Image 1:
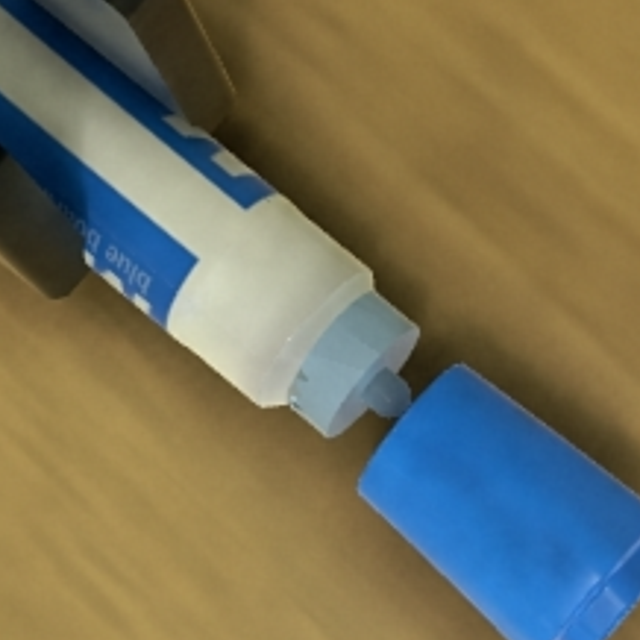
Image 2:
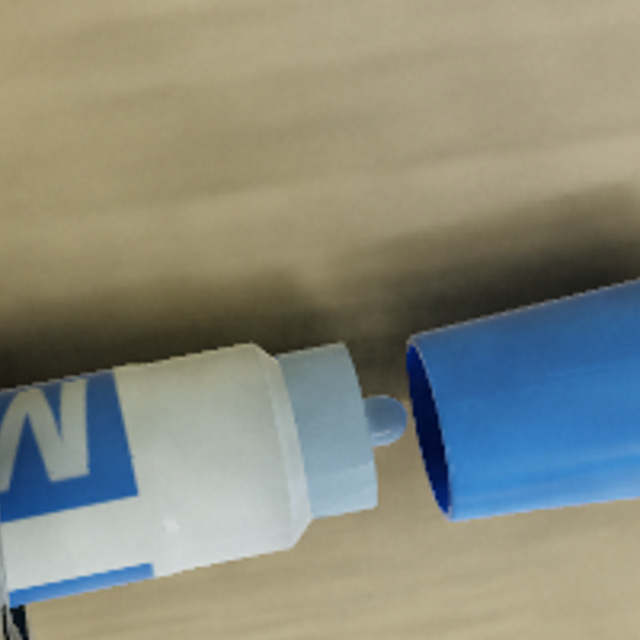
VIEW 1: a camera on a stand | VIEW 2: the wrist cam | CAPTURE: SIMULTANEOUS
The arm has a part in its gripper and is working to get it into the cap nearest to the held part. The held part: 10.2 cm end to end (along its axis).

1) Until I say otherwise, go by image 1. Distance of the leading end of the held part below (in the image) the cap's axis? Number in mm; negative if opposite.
-1
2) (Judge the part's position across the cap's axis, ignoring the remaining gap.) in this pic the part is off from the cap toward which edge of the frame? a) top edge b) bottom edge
a
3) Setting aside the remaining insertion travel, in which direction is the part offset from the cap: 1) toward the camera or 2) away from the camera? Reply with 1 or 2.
2
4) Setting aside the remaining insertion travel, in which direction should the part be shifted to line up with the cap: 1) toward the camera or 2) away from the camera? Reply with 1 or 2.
1
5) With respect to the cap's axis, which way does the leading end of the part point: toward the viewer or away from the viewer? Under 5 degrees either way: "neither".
neither
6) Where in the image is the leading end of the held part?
[405, 410]
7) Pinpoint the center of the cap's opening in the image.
[409, 427]
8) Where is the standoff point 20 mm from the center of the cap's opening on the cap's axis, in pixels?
[252, 296]
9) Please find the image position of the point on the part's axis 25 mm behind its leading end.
[211, 247]
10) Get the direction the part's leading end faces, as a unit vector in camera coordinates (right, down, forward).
[0.75, 0.64, -0.14]
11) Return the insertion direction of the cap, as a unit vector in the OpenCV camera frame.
[0.76, 0.64, -0.13]
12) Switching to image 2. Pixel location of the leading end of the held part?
[406, 414]
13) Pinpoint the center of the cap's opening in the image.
[428, 429]
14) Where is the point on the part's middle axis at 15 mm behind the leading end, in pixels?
[225, 451]
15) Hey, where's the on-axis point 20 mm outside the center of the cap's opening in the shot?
[187, 479]
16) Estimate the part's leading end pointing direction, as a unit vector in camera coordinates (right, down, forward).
[0.98, -0.20, 0.04]
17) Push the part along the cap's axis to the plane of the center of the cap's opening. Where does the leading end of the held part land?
[425, 410]
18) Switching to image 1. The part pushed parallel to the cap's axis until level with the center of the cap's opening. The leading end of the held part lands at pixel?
[417, 420]
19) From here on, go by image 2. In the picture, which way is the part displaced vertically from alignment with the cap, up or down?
Up
